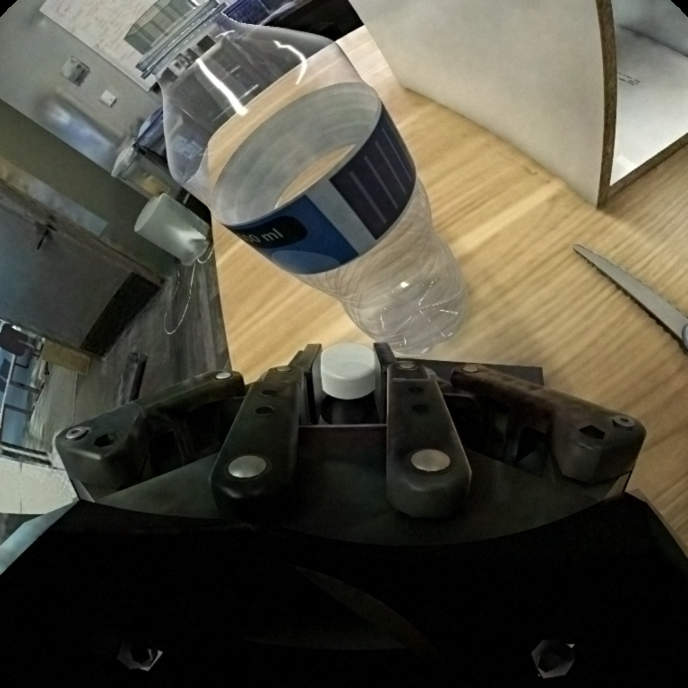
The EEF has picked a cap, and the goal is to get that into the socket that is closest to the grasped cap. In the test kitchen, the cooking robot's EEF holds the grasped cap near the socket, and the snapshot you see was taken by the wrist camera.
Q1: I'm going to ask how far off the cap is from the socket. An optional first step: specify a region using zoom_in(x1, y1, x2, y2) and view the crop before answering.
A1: zoom_in(280, 300, 420, 440)
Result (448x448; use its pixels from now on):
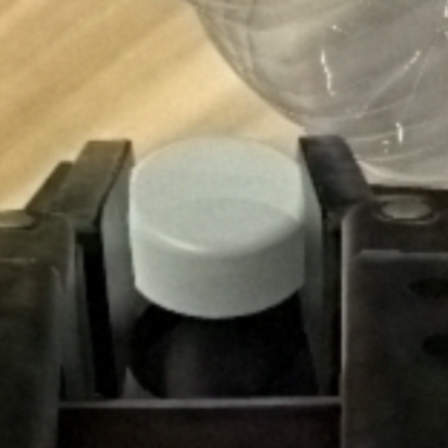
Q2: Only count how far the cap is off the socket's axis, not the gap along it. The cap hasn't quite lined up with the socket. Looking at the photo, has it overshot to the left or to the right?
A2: It has overshot to the right.
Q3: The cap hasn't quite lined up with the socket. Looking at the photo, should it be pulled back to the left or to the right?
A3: It should be pulled back to the left.
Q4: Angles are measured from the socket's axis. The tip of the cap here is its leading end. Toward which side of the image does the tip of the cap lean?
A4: Left
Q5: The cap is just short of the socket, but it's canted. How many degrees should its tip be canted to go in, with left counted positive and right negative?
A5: -10°
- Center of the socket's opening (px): [215, 335]
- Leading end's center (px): [219, 253]
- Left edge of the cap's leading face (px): [125, 266]
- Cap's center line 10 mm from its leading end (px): [216, 193]
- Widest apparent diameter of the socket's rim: 184 px
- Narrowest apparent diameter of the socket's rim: 127 px
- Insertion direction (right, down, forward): [0.21, 0.81, 0.55]
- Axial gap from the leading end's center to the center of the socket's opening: 1.45 cm
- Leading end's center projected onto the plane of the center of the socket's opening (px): [240, 328]
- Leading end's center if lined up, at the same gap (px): [193, 260]
